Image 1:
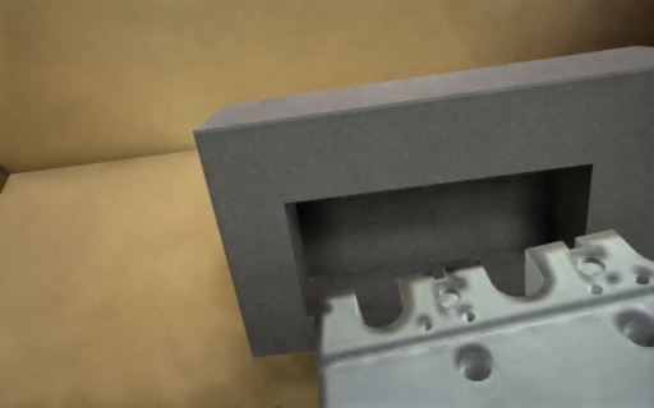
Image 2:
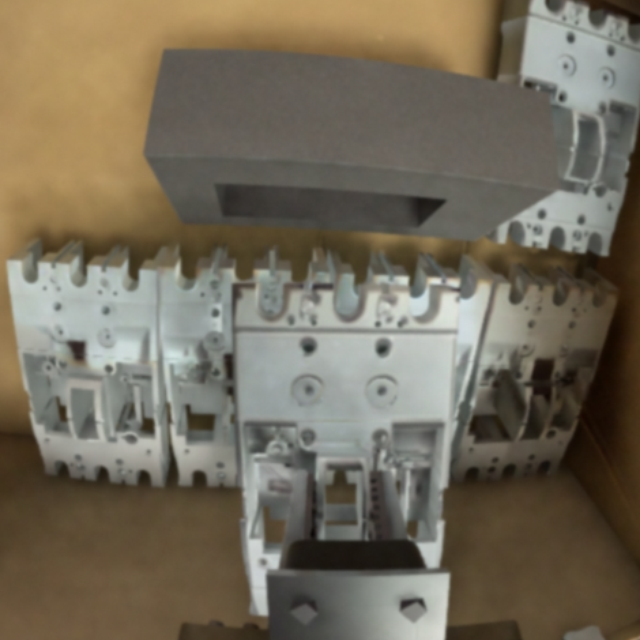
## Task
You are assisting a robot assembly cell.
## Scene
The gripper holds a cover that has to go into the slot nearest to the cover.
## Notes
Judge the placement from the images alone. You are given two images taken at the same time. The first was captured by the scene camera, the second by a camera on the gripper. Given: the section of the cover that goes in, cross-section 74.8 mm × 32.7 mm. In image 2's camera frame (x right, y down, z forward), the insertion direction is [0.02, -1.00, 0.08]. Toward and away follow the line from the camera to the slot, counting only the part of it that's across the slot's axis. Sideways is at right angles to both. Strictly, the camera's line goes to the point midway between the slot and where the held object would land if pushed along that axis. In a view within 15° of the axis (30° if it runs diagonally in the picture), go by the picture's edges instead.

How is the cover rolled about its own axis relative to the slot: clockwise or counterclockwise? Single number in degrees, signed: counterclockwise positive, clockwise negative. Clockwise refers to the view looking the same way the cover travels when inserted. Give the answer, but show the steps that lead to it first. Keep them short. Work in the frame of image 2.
Across its leading end, its midline runs from (240, 281) to (449, 285)
Matched to the slot, that would run from (239, 281) to (445, 285)
So it's rolled about 7° counterclockwise
Final answer: +7
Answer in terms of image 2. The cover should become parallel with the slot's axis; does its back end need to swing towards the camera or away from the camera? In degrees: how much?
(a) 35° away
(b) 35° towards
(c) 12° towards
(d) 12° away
c
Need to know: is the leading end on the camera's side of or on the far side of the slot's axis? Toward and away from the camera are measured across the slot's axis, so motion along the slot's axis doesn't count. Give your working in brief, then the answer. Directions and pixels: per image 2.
Image 2: leading end at (345, 283), slot at (327, 206)
Image 1: leading end at (504, 310), slot at (438, 246)
Let g be the gap along the axis, d the offset away from image 2's camera, and s the offset to the right in image 2
s ≈ 7.3 mm
In image 2 it looks 26.8 mm out along the axis: 0.95 g + 0.32 d - 0.01 s = 26.8
In image 1 it looks 17.8 mm out along the axis: 0.52 g + 0.83 d + 0.19 s = 17.8
Solving: g = 27.4 mm, d = 2.6 mm
Final answer: far side
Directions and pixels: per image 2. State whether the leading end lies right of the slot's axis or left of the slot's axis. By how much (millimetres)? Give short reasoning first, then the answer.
Leading end at (345, 283), slot at (327, 206)
Gap along the axis ≈ 27.5 mm
Pushed straight in, it lands at (347, 209)
Its miss has a component of 20.1 px right
Scale that way ≈ 2.76 px/mm
Offset = 20.1 / 2.76 = 7.3 mm
Final answer: right, 7.3 mm
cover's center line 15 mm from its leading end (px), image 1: (536, 372)
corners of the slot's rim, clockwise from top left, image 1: (283, 203), (593, 163), (580, 285), (305, 316)
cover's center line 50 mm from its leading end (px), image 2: (342, 419)
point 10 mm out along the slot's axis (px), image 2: (326, 233)
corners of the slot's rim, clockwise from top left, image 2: (213, 183), (448, 199), (418, 227), (222, 216)
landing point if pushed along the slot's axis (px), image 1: (466, 247)
